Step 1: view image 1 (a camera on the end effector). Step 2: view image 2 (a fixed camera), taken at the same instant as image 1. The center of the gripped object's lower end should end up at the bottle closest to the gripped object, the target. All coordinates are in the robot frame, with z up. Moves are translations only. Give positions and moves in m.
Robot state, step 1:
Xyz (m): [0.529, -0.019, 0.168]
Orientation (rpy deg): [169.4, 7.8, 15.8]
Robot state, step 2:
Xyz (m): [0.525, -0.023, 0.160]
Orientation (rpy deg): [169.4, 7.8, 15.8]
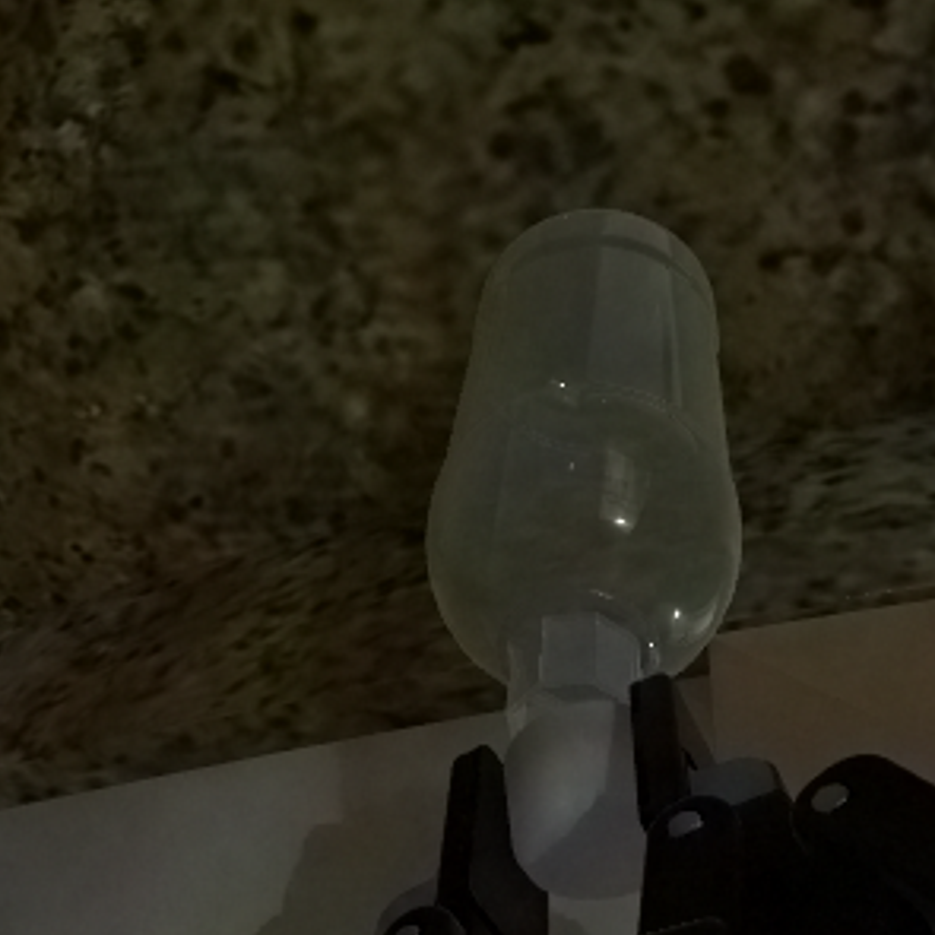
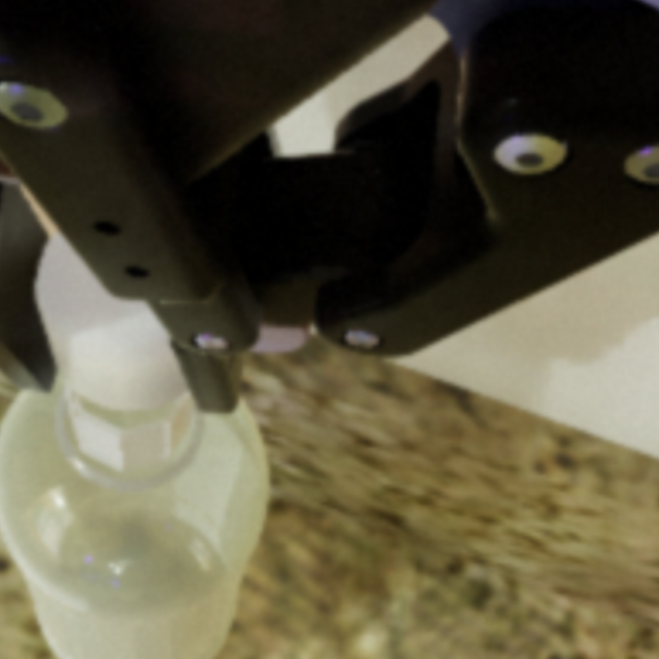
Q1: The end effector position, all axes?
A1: [0.525, -0.023, 0.160]
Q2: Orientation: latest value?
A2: [169.4, 7.8, 15.8]
